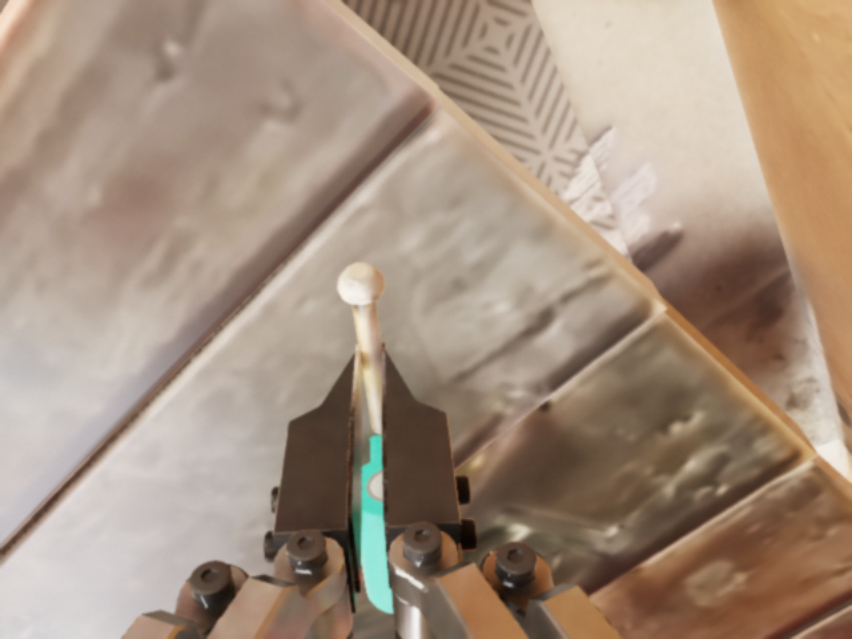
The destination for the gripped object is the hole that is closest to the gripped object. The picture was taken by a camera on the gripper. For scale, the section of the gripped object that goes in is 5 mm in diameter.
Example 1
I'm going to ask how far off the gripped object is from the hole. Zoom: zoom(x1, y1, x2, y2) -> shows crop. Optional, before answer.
zoom(240, 270, 480, 510)
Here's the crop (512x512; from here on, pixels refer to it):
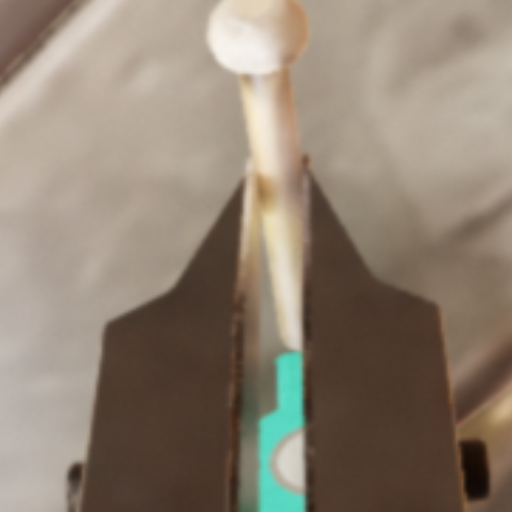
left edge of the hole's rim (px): x=277, y=465
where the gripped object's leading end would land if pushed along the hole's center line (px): x=319, y=458
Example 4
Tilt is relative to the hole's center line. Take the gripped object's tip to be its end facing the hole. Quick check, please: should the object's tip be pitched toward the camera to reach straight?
Yes
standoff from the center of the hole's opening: 20.2 mm
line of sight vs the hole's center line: 45°
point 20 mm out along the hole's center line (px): x=300, y=336
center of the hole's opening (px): x=317, y=458
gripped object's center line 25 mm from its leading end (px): x=283, y=201
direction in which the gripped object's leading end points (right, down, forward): [0.04, 0.66, 0.75]
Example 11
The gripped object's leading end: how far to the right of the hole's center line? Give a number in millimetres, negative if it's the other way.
0.3
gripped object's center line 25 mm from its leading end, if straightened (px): x=278, y=159
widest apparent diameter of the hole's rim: 80 px
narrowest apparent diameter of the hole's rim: 57 px
